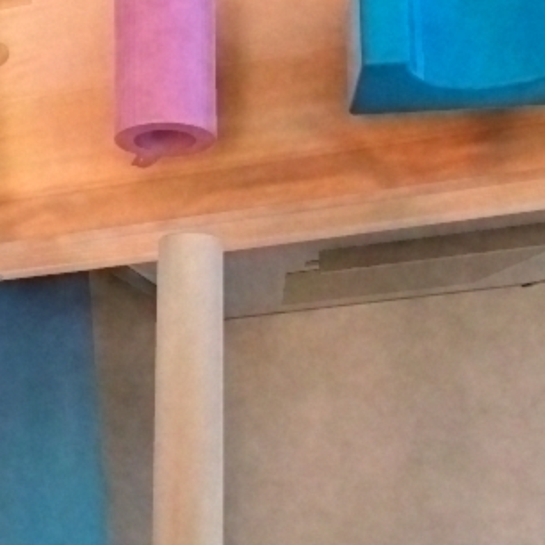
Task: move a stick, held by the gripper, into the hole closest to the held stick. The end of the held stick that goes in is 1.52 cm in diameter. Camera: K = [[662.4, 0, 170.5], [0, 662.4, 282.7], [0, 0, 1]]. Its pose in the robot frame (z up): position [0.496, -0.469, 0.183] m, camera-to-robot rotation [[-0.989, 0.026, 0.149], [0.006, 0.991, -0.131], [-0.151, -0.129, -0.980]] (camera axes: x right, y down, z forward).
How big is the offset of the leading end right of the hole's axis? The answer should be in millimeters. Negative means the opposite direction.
6.0

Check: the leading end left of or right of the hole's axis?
Right

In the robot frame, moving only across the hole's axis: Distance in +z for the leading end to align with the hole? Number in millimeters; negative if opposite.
-11.1

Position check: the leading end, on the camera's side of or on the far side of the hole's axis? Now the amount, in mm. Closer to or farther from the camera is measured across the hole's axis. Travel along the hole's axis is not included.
12.0 mm to the camera's side

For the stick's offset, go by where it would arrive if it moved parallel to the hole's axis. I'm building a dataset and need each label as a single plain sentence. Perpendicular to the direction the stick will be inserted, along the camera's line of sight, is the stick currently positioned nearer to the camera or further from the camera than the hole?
It is positioned nearer to the camera.

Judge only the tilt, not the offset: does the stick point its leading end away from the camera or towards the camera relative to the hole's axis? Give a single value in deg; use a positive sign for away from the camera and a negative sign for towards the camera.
3

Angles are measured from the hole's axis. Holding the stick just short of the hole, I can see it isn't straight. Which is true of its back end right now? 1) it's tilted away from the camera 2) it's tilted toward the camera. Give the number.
2

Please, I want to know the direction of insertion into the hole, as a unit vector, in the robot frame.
[0.00, -1.00, 0.00]

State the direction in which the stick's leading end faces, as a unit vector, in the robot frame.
[-0.02, -1.00, -0.06]

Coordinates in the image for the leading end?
(190, 240)

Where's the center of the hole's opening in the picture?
(164, 141)

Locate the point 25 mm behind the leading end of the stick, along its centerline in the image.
(189, 348)

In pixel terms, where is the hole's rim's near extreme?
(164, 129)

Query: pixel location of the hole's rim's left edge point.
(133, 141)

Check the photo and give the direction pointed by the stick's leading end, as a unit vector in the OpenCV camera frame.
[0.02, -0.98, 0.18]

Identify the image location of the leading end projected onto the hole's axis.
(165, 249)

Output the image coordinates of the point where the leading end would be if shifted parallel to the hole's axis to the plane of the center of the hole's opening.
(189, 123)
